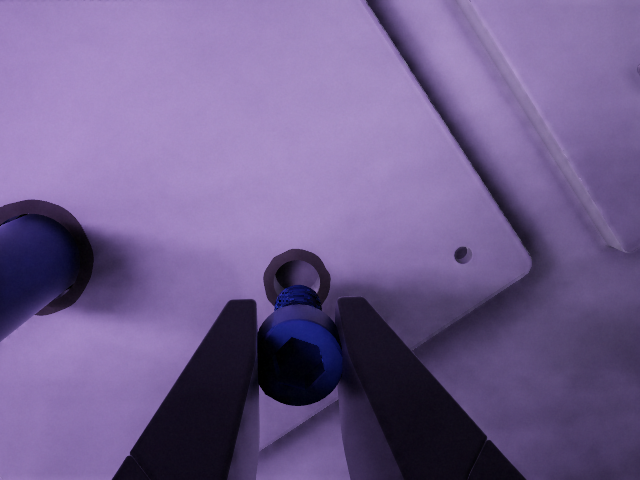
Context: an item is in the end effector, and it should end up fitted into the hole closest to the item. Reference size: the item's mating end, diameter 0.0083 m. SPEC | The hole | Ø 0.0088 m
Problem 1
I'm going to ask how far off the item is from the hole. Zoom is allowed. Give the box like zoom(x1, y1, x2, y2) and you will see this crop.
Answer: zoom(190, 240, 350, 400)
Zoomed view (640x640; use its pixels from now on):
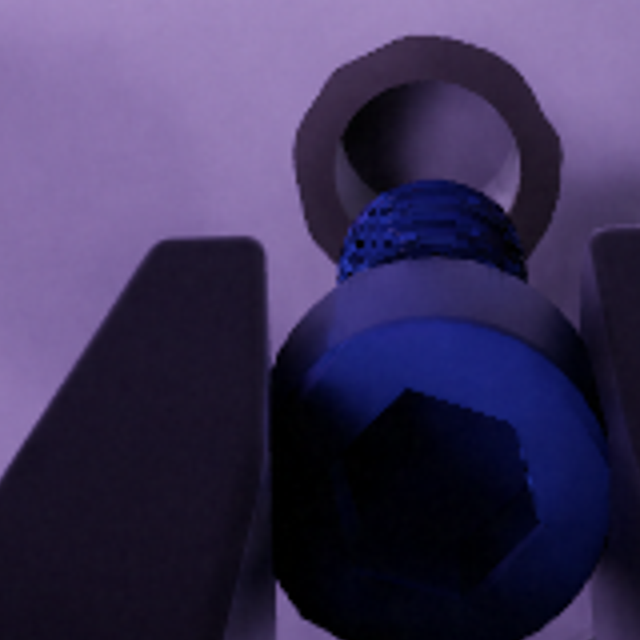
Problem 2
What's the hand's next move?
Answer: Move the item 1.7 mm toward the top of the picture. Then push it straight in.
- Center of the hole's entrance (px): (427, 171)
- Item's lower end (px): (432, 264)
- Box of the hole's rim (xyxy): [335, 80, 520, 260]
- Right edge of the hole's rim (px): (521, 170)
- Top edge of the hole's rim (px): (426, 79)
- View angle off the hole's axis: 14°
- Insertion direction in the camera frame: [-0.03, -0.18, 0.98]
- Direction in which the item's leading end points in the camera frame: [-0.03, -0.17, 0.98]
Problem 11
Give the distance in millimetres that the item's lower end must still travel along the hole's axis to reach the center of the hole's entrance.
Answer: Can't tell exactly from nearly end-on: about 8 to 23 mm. A look from the side would settle it.
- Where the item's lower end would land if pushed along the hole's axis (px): (431, 205)
